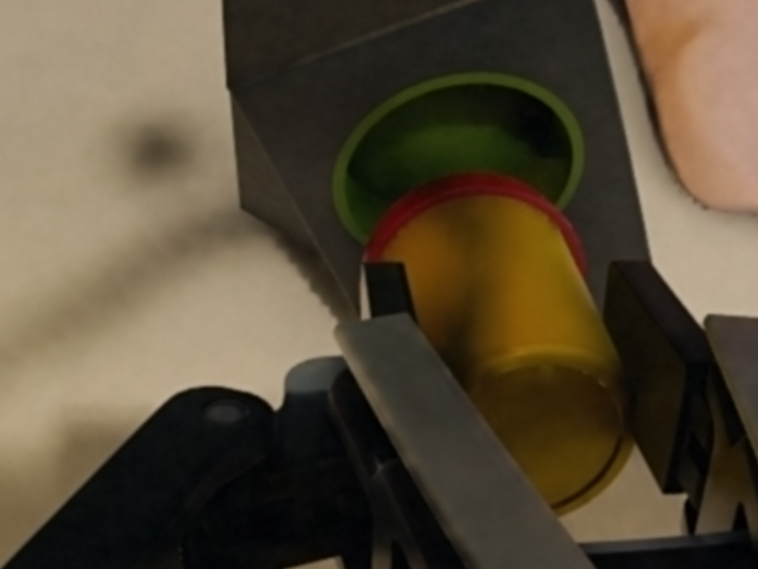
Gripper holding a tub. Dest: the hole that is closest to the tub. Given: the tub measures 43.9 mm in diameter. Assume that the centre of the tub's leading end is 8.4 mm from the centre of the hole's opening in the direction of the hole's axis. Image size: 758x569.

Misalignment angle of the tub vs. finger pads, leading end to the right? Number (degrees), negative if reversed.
-3
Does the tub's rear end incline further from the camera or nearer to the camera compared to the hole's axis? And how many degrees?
nearer, 17°
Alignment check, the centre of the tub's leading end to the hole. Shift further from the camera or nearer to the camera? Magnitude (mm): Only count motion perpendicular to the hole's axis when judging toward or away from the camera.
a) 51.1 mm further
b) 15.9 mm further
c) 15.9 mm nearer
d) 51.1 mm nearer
c
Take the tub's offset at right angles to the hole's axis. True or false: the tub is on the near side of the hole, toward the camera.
False
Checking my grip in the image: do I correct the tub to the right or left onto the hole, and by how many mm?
Right, 3.7 mm
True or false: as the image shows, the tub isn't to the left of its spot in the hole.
False
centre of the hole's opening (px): (460, 177)
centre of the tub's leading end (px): (466, 266)
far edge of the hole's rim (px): (481, 253)
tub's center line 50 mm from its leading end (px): (521, 418)
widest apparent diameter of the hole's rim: 233 px
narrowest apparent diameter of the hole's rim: 169 px
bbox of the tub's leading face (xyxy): [361, 169, 568, 354]
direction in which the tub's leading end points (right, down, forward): [-0.07, -0.48, 0.88]
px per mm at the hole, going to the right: 5.2
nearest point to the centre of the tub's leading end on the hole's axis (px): (469, 207)
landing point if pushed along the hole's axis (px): (458, 236)
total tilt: 18°
